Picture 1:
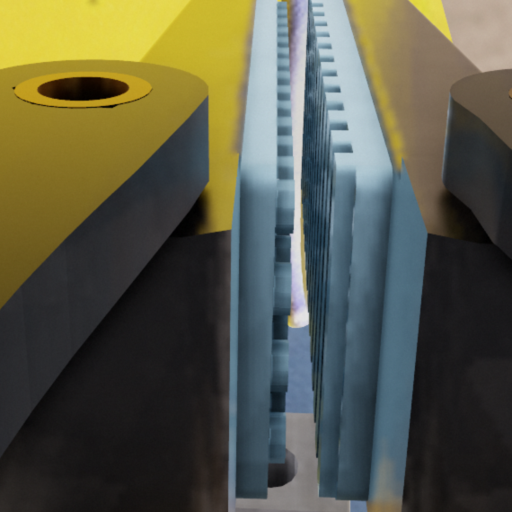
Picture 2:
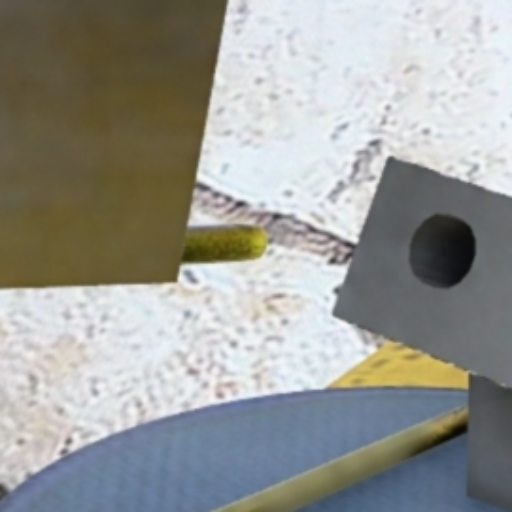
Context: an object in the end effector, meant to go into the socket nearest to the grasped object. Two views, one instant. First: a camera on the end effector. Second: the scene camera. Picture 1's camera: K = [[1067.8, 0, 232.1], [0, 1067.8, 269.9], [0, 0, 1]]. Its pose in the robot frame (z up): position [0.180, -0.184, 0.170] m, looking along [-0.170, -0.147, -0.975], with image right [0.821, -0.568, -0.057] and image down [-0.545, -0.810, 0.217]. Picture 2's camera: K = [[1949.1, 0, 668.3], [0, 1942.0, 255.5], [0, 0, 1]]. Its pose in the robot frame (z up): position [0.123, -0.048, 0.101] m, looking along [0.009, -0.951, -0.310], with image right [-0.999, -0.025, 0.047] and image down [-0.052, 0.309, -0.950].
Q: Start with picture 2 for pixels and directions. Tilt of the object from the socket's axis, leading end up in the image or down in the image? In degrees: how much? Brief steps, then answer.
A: Leading end at (257,241)
10 mm back along its center line: (172,242)
If it were straight, that would be at (178,219)
The difference has a component of 24.1 px down in the image
At about 11.78 px/mm, that's 24.1 / 11.78 = 2.0 mm
Its tail end leans asin(2.0 / 10) = 12° that way, so its leading end points up in the image
Answer: Up, 12°
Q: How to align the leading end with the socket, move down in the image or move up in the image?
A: Up
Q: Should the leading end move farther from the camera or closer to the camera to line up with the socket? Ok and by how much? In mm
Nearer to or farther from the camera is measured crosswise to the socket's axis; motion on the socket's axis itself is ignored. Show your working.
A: Picture 2: leading end at (257,241), socket at (442,251)
Picture 1: leading end at (298,324), socket at (266,466)
Let g be the gap along the axis, d the offset away from picture 2's camera, and s the offset downward in picture 2
s ≈ 4.0 mm
In picture 2 it looks 15.8 mm out along the axis: 0.61 g + 0.79 d - 0.01 s = 15.8
In picture 1 it looks 4.6 mm across the axis (right is positive): 1.0 d + 0.07 s = 4.6
Solving: g = 20.4 mm, d = 4.3 mm
Answer: Closer, 4.3 mm
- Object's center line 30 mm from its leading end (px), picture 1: (294,77)
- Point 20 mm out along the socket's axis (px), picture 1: (260,348)
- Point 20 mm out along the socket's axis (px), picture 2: (308,209)
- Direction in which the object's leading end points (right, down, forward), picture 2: [0.54, -0.02, 0.84]
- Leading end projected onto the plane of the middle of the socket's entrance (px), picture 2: (396,280)
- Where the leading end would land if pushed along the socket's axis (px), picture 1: (301,443)
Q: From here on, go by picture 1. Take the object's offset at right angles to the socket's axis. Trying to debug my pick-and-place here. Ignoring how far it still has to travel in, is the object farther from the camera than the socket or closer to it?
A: Farther
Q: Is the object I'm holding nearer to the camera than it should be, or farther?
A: It's farther than it should be.
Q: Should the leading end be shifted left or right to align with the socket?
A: Left
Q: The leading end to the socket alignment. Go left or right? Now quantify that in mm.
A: Left, 4.5 mm
